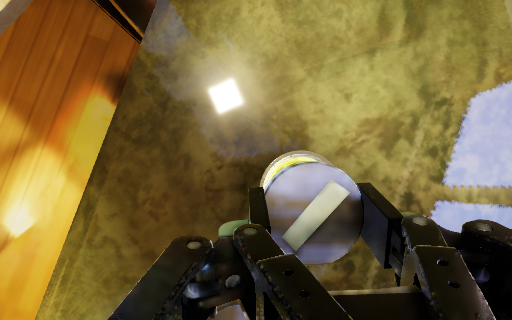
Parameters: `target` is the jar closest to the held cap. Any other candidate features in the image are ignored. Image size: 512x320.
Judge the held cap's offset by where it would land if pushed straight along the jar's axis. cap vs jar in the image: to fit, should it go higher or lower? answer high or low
high
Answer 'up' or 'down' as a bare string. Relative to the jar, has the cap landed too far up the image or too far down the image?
down
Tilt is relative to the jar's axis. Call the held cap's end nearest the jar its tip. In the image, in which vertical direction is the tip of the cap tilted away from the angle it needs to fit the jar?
Up
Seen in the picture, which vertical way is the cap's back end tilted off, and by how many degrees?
Down, 3°
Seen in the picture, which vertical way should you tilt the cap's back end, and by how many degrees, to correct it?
Up, 3°
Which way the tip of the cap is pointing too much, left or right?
It points too much to the left.
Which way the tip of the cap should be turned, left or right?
It should be turned to the right.
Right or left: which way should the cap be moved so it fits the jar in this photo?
left
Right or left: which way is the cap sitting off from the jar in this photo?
right
